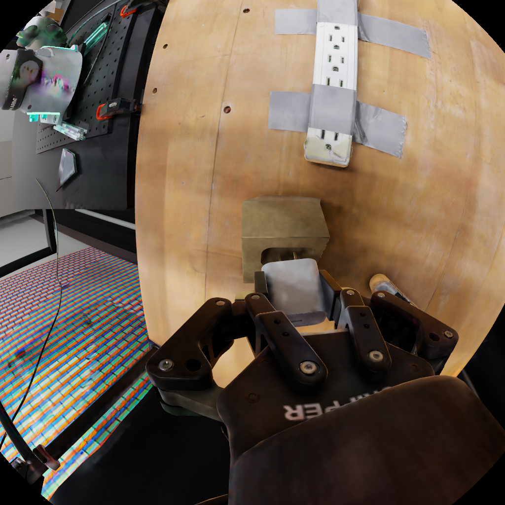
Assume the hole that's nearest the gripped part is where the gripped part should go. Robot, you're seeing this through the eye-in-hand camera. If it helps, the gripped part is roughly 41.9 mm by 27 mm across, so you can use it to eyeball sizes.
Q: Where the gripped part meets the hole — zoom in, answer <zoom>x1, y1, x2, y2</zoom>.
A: <zoom>230, 200, 370, 340</zoom>
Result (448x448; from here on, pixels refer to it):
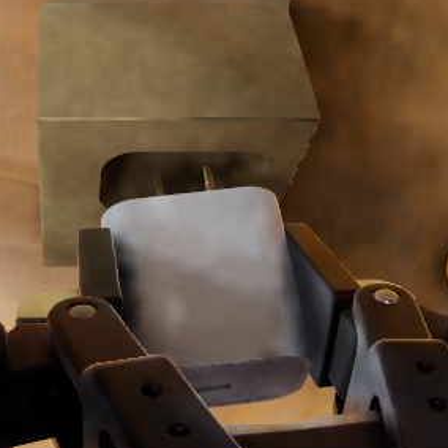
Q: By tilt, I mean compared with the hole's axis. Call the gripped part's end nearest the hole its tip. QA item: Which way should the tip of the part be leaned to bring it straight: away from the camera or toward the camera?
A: The tip should be leaned 3° toward the camera.
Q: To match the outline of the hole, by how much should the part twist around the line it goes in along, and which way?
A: Clockwise, 9°.
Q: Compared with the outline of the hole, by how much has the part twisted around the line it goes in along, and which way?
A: Anticlockwise, 9°.
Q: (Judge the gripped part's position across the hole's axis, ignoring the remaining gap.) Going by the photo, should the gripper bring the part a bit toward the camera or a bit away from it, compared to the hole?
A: A bit away from the camera, 6.3 mm.
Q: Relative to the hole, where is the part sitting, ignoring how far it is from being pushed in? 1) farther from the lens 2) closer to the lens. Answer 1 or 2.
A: 2
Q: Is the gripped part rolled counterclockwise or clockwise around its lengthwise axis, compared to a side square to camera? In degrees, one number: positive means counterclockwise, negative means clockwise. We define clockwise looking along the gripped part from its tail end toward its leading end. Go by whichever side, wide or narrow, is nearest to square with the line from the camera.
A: -4
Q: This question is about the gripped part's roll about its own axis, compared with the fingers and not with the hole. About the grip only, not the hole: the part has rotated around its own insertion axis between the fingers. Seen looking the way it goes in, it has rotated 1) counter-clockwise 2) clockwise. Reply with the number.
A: 1
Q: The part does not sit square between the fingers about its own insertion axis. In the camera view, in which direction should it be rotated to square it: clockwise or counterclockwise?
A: Clockwise
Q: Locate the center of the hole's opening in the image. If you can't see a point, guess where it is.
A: [182, 184]
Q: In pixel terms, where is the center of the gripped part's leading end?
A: [182, 171]
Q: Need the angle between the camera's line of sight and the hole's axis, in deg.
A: 57°
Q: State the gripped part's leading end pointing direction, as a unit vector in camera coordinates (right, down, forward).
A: [-0.02, -0.78, 0.62]
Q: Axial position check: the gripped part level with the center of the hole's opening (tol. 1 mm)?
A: Yes
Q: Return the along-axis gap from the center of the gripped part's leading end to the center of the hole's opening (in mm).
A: 0.4 mm
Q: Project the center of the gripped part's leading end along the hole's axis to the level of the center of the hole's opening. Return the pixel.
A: [182, 170]
